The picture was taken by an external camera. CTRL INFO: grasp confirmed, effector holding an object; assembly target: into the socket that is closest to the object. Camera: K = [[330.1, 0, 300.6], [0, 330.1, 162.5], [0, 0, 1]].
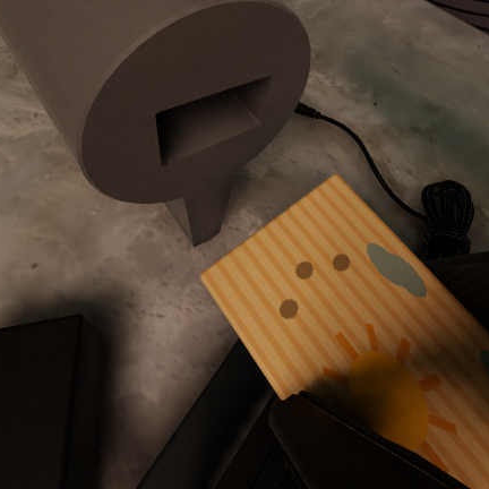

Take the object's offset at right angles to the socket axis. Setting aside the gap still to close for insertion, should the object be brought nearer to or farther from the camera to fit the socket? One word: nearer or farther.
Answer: farther
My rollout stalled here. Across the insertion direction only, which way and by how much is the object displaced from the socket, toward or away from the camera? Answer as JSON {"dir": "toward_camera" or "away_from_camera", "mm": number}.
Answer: {"dir": "toward_camera", "mm": 7.2}
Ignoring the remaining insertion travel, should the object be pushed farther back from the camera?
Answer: Yes.
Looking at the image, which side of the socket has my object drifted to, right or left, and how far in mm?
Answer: Left, 6.1 mm
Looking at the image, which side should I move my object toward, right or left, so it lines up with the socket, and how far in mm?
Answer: Right, 6.1 mm
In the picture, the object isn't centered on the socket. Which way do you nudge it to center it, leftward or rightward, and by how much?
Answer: Rightward, 6.1 mm
